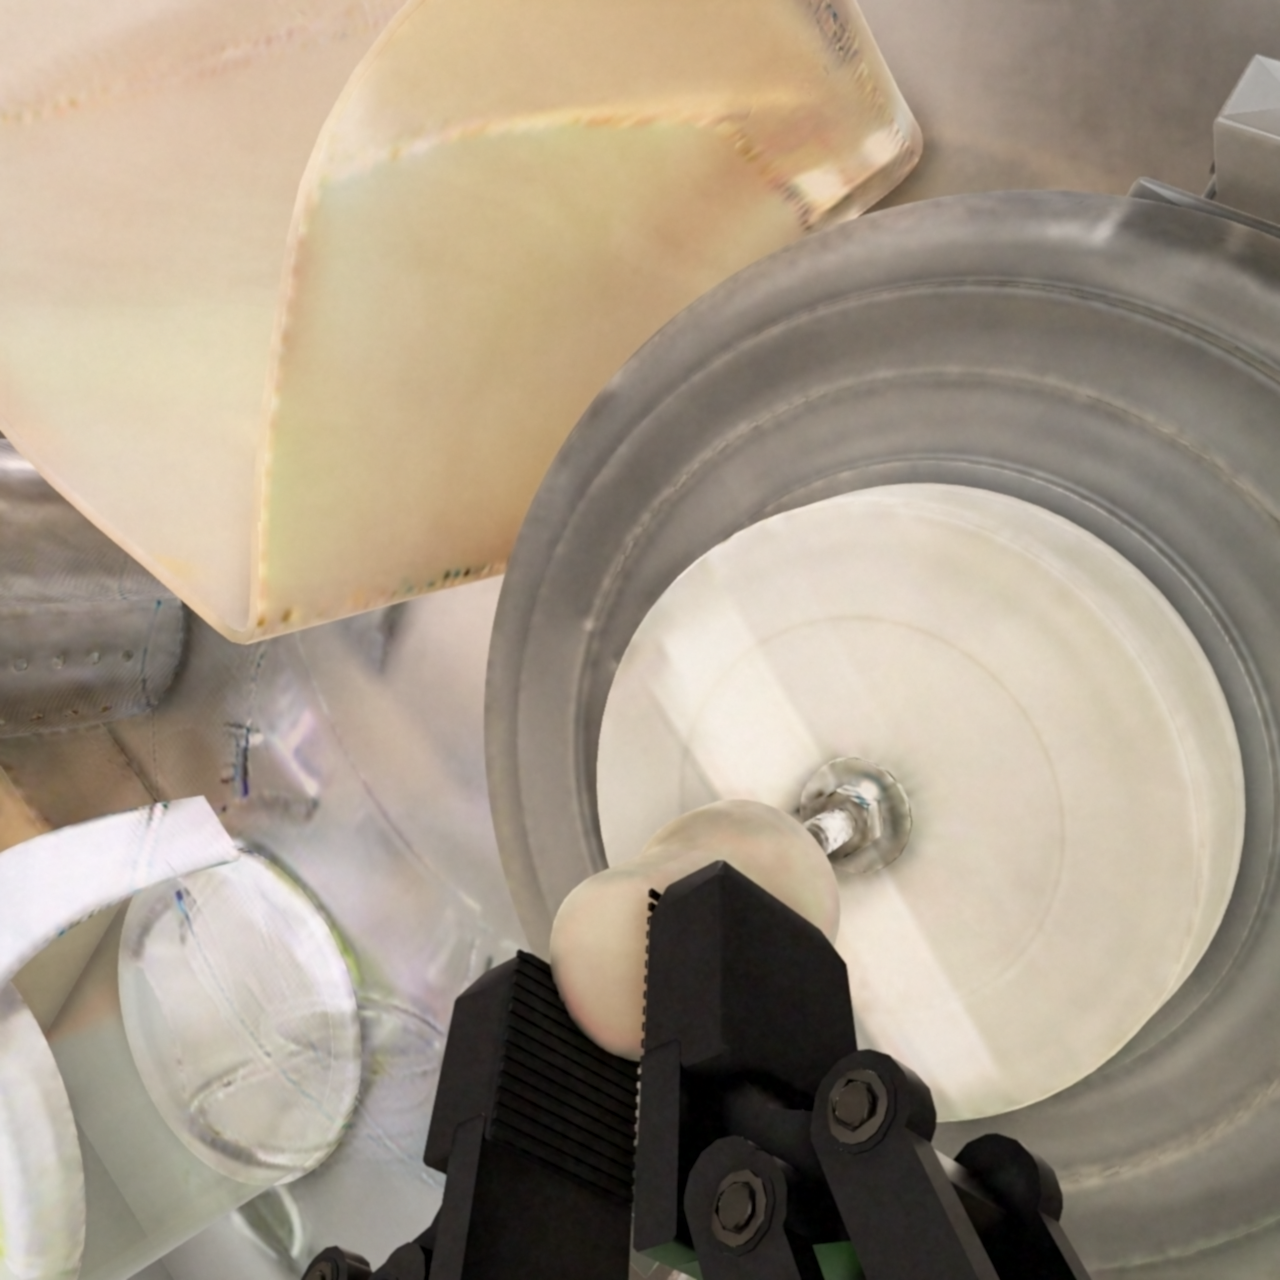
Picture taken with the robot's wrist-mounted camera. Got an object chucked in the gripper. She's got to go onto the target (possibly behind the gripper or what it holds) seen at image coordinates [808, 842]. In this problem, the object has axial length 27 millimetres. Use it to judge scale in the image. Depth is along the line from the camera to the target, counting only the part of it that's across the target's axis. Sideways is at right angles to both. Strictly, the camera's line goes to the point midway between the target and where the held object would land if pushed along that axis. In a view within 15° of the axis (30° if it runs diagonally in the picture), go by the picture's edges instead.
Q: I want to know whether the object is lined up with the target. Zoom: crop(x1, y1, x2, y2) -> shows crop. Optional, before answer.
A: crop(590, 680, 950, 1040)
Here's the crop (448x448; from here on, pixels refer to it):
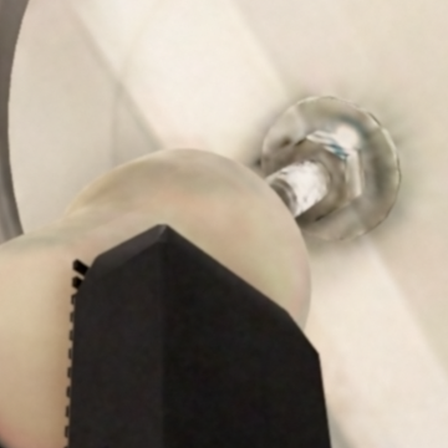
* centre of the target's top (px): (272,202)
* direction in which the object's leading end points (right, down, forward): [0.51, -0.06, 0.86]
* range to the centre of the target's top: 14.1 cm
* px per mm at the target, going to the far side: 9.2
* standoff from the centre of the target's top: 14.2 mm
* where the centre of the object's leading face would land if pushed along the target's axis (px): (259,230)
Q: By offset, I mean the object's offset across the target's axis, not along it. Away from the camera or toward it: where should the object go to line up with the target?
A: Toward it
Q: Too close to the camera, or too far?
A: Too far.
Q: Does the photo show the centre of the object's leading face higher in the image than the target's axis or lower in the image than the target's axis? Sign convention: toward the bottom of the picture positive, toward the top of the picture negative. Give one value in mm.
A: 1.6
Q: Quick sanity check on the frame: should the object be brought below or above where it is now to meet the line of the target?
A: Above
